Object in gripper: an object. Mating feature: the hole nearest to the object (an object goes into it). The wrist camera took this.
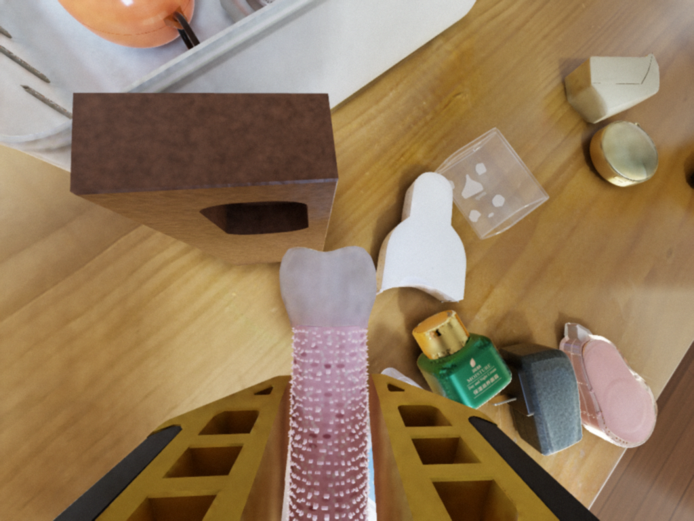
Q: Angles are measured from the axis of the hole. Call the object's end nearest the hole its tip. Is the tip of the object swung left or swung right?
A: It's swung right.

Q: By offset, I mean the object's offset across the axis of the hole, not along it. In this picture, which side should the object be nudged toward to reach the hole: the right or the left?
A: It should be nudged toward the left.
